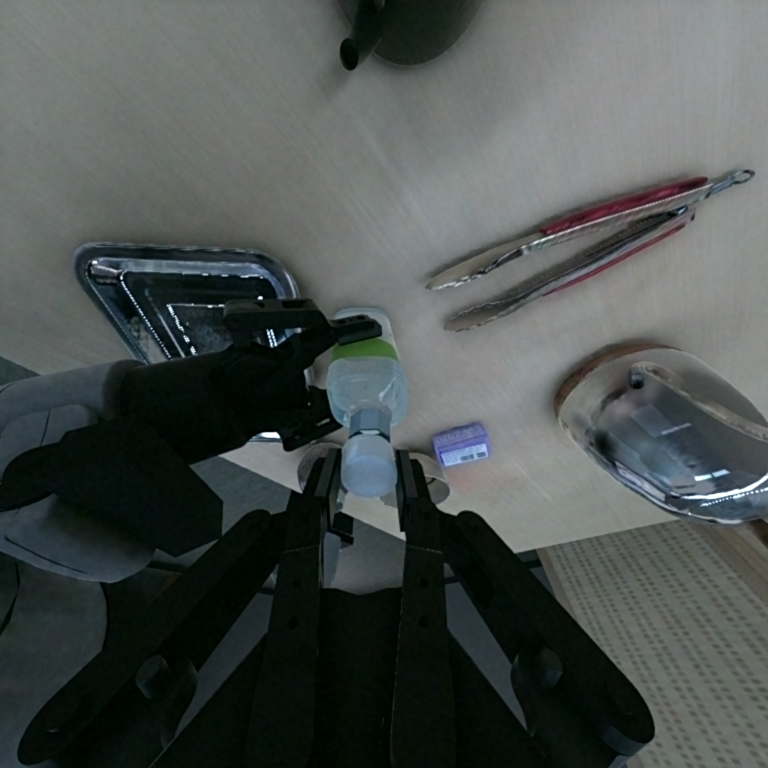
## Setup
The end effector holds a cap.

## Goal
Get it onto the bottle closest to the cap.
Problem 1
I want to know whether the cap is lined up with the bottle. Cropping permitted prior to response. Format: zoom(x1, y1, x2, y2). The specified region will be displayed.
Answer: zoom(320, 400, 420, 500)
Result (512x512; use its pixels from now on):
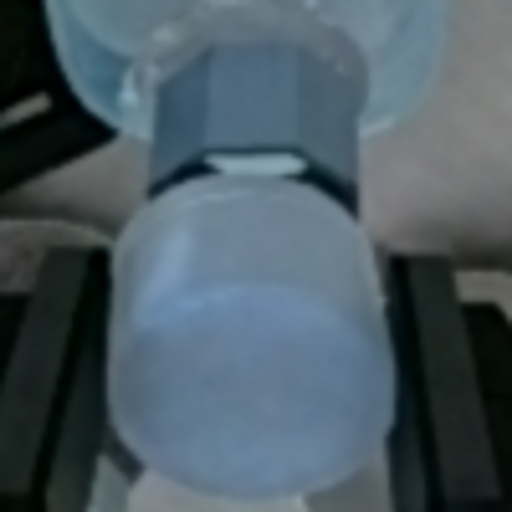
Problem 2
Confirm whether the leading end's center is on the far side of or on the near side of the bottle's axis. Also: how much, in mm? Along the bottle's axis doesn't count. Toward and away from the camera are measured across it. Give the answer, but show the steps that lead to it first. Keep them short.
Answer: Leading end at [244, 277], bottle at [253, 215]
Gap along the axis ≈ 5.7 mm
Pushed straight on, it lands at [246, 238]
Its miss has a component of 23.1 px to the far side
Scale that way ≈ 4.89 px/mm
Offset = 23.1 / 4.89 = 4.7 mm
Final answer: 4.7 mm to the far side
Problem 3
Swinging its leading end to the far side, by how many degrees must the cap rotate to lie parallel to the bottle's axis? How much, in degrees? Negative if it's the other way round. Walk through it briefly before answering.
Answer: If it were straight, the cap would be seen about 56° from end-on
It's seen about 41° from end-on
Its rear end leans 56 - 41 = 15° to the near side, so its leading end points to the far side
Final answer: -15
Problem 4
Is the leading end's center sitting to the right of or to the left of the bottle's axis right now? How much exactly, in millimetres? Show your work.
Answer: Leading end at [244, 277], bottle at [253, 215]
Gap along the axis ≈ 5.7 mm
Pushed straight on, it lands at [246, 238]
Its miss has a component of 6.4 px left
Scale that way ≈ 8.09 px/mm
Offset = 6.4 / 8.09 = 0.8 mm
Final answer: 0.8 mm left
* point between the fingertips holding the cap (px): [246, 349]
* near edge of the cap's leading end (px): [249, 169]
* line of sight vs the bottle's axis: 54°
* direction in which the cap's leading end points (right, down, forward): [-0.02, -0.43, 0.90]
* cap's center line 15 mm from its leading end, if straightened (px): [239, 393]
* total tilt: 15°
